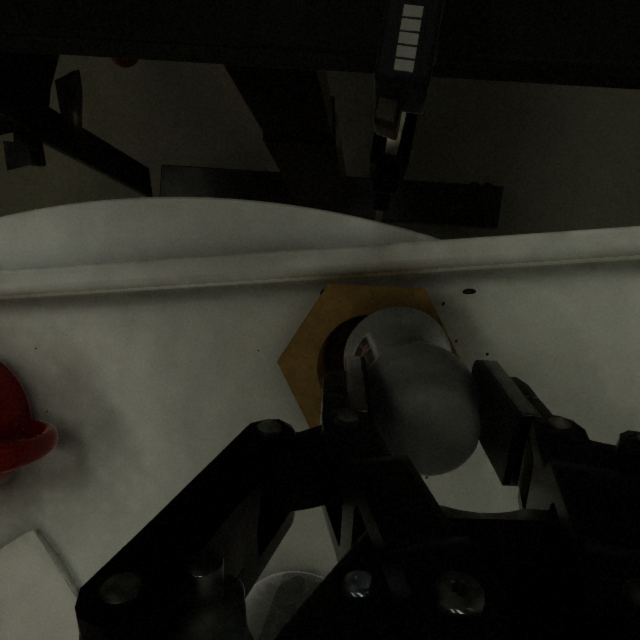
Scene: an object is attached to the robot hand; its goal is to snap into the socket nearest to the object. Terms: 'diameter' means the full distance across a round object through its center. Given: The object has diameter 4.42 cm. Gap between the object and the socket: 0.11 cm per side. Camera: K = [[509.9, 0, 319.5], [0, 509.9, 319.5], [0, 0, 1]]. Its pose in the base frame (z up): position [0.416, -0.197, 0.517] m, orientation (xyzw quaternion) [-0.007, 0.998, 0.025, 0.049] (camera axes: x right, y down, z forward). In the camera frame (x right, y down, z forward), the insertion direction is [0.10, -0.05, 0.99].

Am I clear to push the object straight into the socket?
No. Tilt the object's tail end 5 degrees to the left and 11 degrees toward the top of the picture, pivoting on its leading end. Shift the object 10.7 mm to the left and 5.3 mm toward the bottom of the picture. Then slide it straight in.

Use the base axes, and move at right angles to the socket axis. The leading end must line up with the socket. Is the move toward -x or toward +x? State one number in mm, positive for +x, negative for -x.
10.6

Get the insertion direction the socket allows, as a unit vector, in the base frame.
[0.00, 0.00, -1.00]

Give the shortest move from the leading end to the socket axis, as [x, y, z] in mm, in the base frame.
[10.6, 5.5, 0.0]

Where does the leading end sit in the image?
(396, 358)

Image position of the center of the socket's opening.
(370, 368)

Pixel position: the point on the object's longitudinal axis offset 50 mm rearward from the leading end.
(419, 406)

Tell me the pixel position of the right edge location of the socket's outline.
(425, 369)

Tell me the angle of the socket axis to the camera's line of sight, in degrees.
8 degrees

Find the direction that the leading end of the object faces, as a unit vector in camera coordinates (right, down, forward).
[0.00, -0.23, 0.97]

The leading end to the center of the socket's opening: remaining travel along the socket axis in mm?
Hard to tell when looking along the axis: roughly 0 to 22 mm. A look from the side would settle it.

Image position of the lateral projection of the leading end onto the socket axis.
(370, 370)

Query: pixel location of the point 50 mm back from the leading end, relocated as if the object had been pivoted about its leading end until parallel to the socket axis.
(405, 378)

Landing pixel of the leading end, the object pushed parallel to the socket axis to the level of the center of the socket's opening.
(396, 356)
